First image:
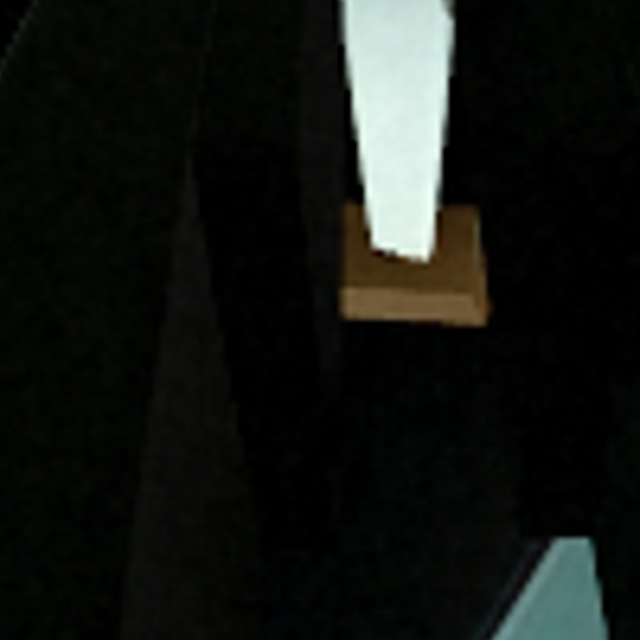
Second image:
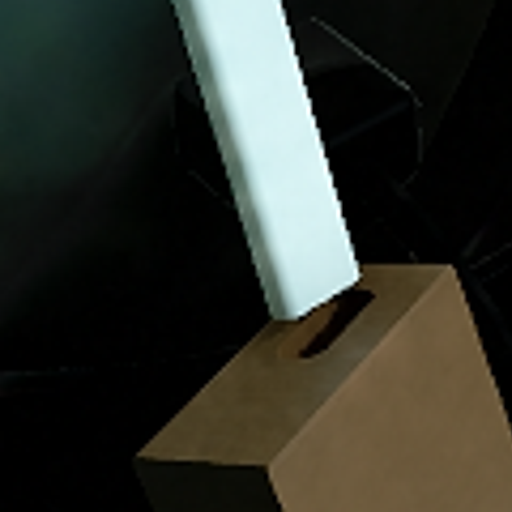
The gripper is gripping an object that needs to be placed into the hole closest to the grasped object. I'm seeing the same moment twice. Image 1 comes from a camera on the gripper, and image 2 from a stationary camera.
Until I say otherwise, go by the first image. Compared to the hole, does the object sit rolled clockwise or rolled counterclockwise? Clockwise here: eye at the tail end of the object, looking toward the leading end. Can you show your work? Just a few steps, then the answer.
Across its leading end, its midline runs from (372, 235) to (431, 250)
Matched to the hole, that would run from (371, 240) to (432, 244)
So it's rolled about 11° clockwise
Answer: Clockwise
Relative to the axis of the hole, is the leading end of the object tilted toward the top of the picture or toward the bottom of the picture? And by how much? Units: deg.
0°
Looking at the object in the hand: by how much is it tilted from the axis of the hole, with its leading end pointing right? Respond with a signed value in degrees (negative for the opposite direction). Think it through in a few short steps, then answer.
Leading end at (401, 242)
50 mm back along its center line: (399, 135)
If it were straight, that would be at (333, 139)
The difference has a component of 65.5 px right
At about 10.74 px/mm, that's 65.5 / 10.74 = 6.1 mm
Its tail end leans asin(6.1 / 50) = 7° that way, so its leading end points left
Answer: -7
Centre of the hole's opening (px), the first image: (406, 243)
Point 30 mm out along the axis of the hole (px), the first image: (373, 192)
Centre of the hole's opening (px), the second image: (325, 323)
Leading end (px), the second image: (316, 295)
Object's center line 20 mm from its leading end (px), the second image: (241, 47)
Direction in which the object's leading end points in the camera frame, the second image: [0.20, 0.90, 0.38]
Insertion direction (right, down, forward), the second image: [0.23, 0.85, 0.48]
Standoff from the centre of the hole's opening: 2.7 mm
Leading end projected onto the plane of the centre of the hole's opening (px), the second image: (327, 325)
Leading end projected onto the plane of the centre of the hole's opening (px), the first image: (404, 246)
